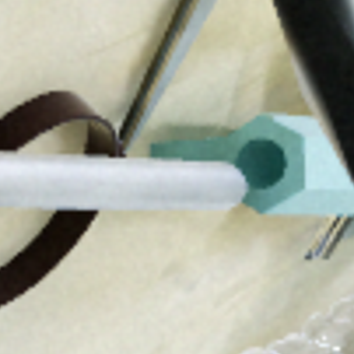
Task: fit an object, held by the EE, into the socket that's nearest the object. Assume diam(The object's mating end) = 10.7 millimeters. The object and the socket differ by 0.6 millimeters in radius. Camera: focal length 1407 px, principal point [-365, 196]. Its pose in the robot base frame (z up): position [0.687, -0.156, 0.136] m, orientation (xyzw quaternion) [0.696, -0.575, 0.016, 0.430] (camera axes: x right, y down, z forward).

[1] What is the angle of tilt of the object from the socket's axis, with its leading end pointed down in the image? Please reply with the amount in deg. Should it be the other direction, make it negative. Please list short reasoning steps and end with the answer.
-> Leading end at [228, 186]
50 mm back along its center line: [102, 183]
If it were straight, that would be at [105, 182]
The difference has a component of 0.4 px down in the image
At about 4.91 px/mm, that's 0.4 / 4.91 = 0.1 mm
Its back end leans asin(0.1 / 50) = 0° that way
=> 0
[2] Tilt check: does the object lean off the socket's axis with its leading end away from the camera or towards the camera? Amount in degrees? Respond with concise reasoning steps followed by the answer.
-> If it were straight, the object would be seen about 27° from end-on
It's seen about 28° from end-on
Its back end leans 28 - 27 = 1° away from the camera, so its leading end points towards the camera
=> towards, 1 deg
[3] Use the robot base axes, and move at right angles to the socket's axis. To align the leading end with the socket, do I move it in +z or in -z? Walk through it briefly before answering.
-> Move down in the image ≈ -5.5 mm, along [-0.84, 0.04, 0.54]
Move away from the camera ≈ 0.1 mm, along [-0.54, 0.03, -0.84]
z: -5.5 × 0.54 + 0.1 × -0.84 = -3.1 mm
=> -z
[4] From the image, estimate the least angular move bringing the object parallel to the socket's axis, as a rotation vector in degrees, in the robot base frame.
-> [1, 0, -1]
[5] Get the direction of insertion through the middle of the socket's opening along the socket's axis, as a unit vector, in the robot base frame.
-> [-0.05, -1.00, 0.00]
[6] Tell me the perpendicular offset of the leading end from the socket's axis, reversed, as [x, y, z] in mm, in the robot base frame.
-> [4.6, -0.2, -3.0]
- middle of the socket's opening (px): [260, 163]
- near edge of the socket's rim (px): [286, 164]
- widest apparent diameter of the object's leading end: 43 px
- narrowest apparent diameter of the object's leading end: 41 px
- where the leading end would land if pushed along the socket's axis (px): [259, 187]
